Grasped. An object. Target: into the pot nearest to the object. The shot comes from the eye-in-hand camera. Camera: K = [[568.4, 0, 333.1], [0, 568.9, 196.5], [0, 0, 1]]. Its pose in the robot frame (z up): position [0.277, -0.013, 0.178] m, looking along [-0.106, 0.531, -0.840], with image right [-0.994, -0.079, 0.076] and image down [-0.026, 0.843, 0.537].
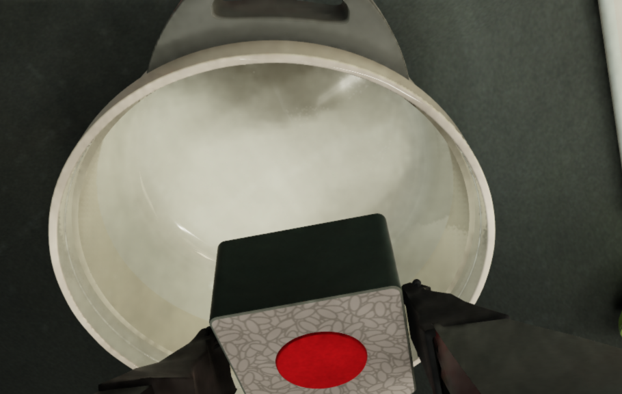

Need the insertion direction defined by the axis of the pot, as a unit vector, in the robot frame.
[0.00, 0.00, -1.00]
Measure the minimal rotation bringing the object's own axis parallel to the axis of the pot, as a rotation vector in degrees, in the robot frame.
[7, 1, 0]
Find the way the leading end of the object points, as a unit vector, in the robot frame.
[0.02, -0.12, -0.99]
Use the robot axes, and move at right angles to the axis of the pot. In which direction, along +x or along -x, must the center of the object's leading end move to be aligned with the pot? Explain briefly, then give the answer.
Move right ≈ -8.8 mm, along [-1.00, -0.07, 0.00]
Move farther from the camera ≈ 8.8 mm, along [-0.07, 1.00, 0.00]
x: -8.8 × -1.0 + 8.8 × -0.07 = 8.2 mm
Answer: +x
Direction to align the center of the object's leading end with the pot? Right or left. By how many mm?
left, 8.8 mm
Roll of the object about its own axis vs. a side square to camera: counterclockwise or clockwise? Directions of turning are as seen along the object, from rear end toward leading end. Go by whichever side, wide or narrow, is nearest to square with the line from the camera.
counterclockwise
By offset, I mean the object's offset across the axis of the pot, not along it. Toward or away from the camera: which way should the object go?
Away from the camera
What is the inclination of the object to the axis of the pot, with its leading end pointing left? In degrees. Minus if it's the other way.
0
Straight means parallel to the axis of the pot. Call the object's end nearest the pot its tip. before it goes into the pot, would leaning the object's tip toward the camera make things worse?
yes
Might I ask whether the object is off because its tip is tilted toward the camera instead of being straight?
Yes
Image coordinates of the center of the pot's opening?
(279, 267)
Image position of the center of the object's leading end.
(315, 280)
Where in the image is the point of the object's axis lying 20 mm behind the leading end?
(321, 352)
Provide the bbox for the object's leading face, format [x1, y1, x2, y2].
[215, 207, 400, 341]
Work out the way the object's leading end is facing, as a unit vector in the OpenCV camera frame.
[-0.08, -0.63, 0.77]
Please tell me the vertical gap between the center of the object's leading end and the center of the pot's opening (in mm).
16.1 mm
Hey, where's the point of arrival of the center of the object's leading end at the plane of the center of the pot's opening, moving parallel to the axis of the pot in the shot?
(312, 239)
